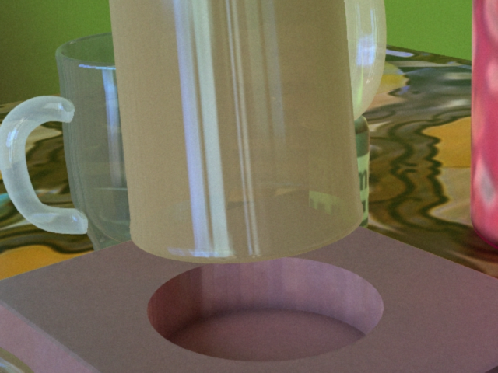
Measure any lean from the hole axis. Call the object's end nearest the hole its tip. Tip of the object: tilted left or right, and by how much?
Right by 4°
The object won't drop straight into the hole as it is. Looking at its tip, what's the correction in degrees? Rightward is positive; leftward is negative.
-4°
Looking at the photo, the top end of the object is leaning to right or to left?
left
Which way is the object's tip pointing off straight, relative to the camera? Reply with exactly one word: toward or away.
toward
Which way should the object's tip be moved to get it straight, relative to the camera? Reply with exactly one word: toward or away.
away
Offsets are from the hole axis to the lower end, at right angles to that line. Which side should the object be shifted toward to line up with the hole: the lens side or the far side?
the lens side
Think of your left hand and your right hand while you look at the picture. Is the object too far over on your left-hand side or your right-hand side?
It's too far over on the left-hand side.
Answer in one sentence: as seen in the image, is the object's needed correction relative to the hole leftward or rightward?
Its needed correction is rightward.
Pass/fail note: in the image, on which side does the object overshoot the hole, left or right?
Left
